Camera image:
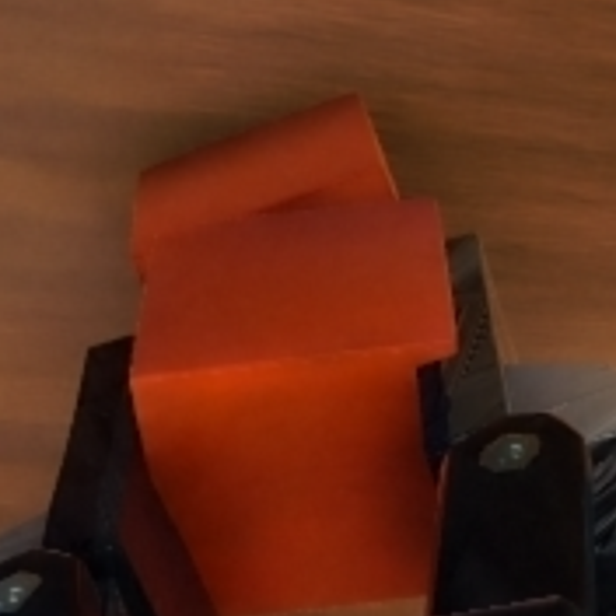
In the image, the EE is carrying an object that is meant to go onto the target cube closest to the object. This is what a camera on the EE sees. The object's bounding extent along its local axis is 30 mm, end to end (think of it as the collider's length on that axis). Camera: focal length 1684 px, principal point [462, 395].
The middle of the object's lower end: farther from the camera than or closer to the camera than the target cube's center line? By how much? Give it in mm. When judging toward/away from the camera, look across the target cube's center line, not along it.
1.3 mm closer
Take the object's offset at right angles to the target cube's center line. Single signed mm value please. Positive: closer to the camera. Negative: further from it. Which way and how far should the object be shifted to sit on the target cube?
-1.3
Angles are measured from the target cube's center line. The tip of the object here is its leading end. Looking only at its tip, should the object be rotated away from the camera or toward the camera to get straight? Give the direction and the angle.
Away from the camera, 5.3°
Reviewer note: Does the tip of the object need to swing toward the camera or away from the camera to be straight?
The tip needs to swing 5.3° away from the camera.
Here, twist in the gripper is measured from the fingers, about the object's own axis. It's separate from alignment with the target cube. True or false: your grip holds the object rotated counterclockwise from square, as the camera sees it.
False
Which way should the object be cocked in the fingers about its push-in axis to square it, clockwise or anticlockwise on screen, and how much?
anticlockwise, 11.2°
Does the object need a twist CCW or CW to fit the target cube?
It needs a 12.4° twist CCW.
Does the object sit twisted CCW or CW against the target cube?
It sits twisted 12.4° CW.
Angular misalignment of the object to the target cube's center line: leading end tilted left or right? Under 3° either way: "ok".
right
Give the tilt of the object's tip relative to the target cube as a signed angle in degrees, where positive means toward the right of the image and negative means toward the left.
+5.0°
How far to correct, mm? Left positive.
1.1 mm
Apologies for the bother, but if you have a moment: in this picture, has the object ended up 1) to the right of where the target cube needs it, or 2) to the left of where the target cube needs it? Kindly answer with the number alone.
1
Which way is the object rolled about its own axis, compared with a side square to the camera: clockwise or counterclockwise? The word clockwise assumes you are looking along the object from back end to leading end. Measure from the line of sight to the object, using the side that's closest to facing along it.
counterclockwise
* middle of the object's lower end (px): [314, 329]
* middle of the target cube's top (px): [304, 330]
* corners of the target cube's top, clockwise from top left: [125, 257], [384, 162], [471, 398], [230, 485]
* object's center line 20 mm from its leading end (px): [314, 433]
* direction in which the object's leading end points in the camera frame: [-0.08, -0.54, 0.84]
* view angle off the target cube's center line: 24.6°
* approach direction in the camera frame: [-0.15, -0.45, 0.88]
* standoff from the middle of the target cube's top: 2.8 mm
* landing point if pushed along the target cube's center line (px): [312, 318]
